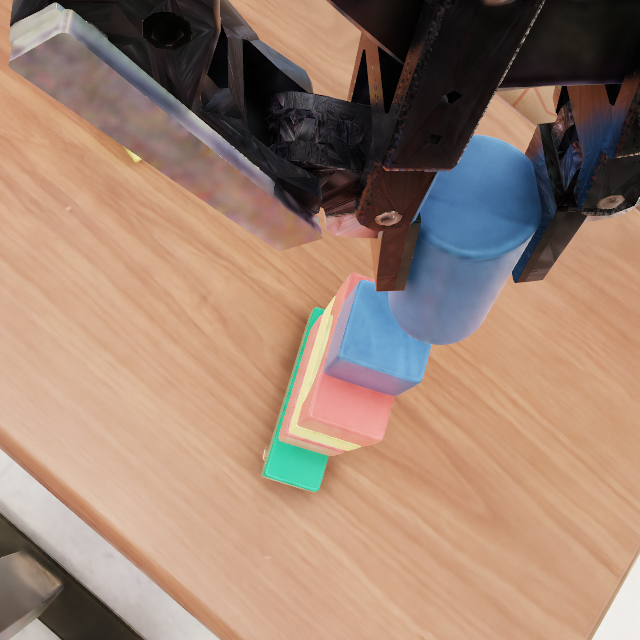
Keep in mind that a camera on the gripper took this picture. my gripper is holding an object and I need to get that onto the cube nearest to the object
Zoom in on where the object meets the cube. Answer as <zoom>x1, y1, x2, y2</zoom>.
<zoom>270, 100, 640, 470</zoom>
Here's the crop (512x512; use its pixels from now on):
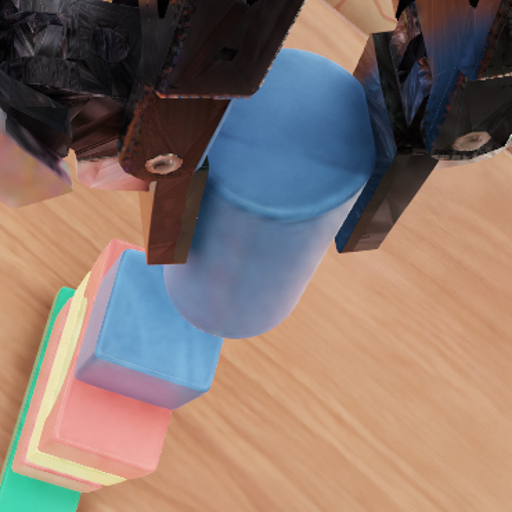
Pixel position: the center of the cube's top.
(168, 318)
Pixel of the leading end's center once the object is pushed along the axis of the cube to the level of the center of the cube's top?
(194, 305)
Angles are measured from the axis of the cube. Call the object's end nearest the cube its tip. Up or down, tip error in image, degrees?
Down 4°
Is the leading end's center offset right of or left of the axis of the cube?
right
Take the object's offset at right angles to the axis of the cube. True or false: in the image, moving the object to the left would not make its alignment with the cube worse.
True
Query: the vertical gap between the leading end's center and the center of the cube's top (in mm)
27.2 mm
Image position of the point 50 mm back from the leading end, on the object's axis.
(273, 163)
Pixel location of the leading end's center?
(232, 273)
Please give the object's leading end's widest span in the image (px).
139 px
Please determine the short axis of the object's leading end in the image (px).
129 px
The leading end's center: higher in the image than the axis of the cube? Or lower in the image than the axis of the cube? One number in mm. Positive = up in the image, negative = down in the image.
3.3
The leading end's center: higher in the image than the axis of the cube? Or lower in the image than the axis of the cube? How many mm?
higher, 3.3 mm
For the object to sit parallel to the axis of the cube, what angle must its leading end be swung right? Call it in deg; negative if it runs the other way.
-12
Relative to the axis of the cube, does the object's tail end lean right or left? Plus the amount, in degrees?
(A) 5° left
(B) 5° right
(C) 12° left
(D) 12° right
C
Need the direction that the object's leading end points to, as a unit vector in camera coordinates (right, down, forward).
[0.03, 0.33, 0.94]
